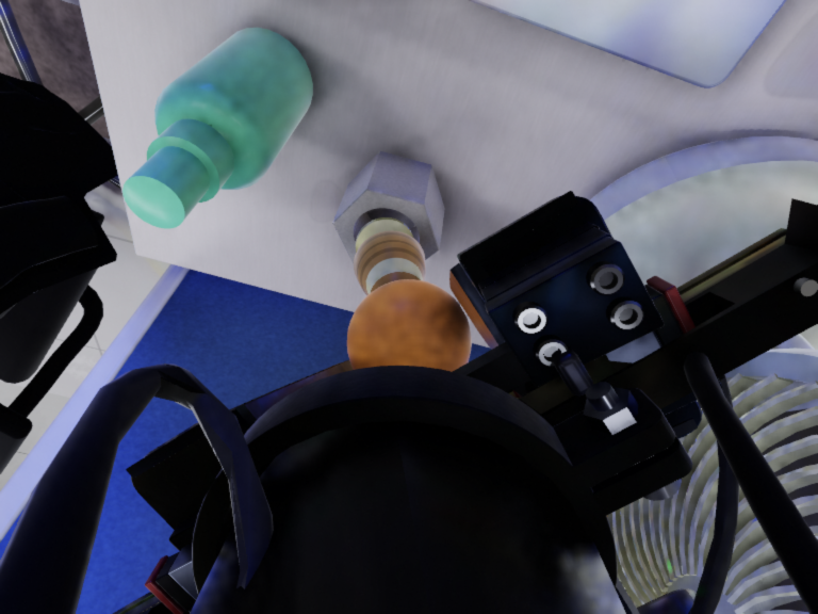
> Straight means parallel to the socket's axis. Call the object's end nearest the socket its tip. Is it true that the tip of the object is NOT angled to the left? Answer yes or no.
no

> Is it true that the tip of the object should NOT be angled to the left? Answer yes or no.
yes

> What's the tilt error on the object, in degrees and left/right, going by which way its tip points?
12.3° left

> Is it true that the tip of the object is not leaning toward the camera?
Yes
